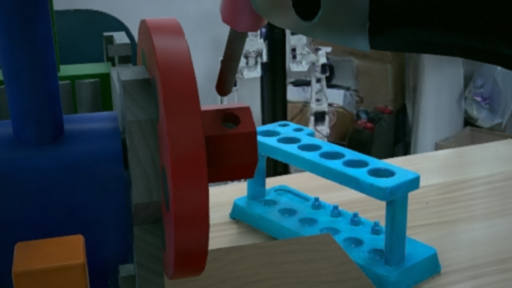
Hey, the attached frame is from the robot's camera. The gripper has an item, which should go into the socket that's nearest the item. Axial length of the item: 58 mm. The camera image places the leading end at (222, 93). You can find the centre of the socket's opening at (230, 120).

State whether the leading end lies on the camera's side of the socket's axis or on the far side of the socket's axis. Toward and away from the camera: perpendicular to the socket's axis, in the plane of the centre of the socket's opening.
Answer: far side
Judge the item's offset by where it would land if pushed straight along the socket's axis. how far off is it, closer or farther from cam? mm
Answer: farther, 8.5 mm
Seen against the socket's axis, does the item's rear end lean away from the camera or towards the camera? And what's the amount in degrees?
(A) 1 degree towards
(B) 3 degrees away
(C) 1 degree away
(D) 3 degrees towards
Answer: B
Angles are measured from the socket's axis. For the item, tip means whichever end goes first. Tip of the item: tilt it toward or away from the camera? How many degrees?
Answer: Away, 3°
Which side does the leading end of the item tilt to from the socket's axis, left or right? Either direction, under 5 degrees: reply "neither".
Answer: neither
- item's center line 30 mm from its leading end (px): (242, 18)
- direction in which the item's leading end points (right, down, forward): [-0.21, 0.60, 0.77]
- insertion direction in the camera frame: [-0.14, 0.57, 0.81]
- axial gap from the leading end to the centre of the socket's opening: 1.3 mm
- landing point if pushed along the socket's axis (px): (222, 95)
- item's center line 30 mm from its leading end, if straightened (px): (234, 20)
